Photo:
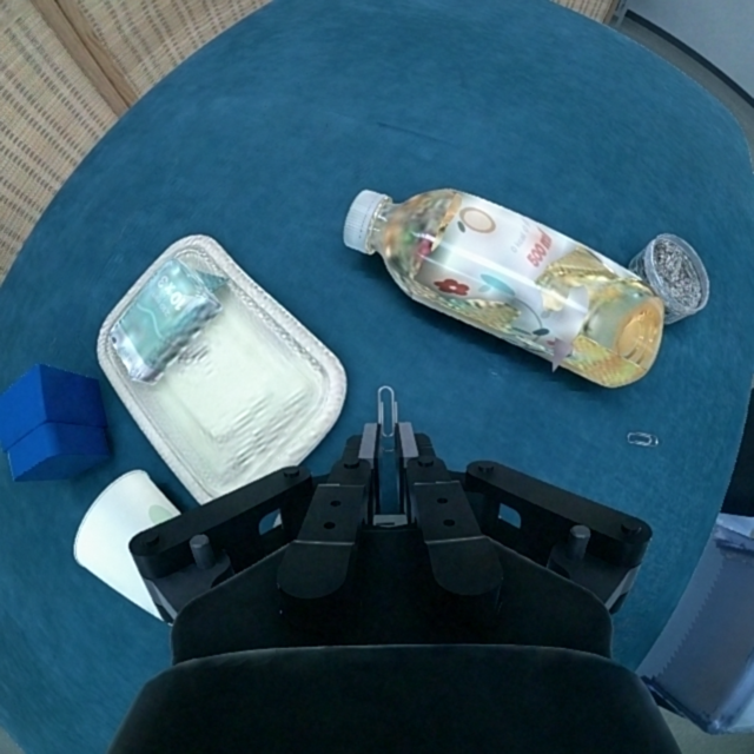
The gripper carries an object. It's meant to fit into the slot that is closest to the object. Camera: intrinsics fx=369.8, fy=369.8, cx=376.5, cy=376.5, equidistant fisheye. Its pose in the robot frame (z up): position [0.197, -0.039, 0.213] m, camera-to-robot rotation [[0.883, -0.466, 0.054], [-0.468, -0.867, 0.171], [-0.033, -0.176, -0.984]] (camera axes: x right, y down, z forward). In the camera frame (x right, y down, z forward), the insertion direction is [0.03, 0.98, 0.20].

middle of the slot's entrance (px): (385, 523)
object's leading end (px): (388, 452)
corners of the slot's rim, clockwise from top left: (375, 522), (395, 522), (395, 525), (375, 525)
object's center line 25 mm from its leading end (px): (386, 394)
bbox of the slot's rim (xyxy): [375, 522, 395, 525]
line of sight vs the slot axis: 56°
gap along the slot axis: 38.1 mm
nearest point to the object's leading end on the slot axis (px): (383, 451)
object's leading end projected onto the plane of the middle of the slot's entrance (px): (389, 525)

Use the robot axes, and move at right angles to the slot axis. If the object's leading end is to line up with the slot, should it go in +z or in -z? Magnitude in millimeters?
-z, 1.2 mm

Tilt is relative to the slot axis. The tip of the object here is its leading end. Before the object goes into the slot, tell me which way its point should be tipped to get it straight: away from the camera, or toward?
Away

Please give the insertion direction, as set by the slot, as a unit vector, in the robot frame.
[-0.42, -0.83, -0.37]

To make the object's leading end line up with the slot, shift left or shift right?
left

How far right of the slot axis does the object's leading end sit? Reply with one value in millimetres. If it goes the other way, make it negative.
2.1

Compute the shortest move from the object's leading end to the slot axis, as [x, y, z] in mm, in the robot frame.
[-1.7, 1.4, -1.2]

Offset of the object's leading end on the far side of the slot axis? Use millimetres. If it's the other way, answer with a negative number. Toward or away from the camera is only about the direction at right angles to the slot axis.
-1.3

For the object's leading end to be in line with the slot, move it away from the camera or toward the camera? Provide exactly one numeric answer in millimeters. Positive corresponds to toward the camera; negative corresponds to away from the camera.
-1.3

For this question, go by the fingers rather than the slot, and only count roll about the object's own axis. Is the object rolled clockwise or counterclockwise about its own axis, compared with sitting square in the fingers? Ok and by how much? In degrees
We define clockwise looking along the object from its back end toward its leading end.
Unclear from this view: somewhere between 15° clockwise and 15° counterclockwise. I'd look again from closer, or from another side.

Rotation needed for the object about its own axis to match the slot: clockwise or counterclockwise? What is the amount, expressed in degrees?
Can't tell exactly from this view: somewhere between 26° clockwise and 5° counterclockwise. I'd look again from closer, or from another side.
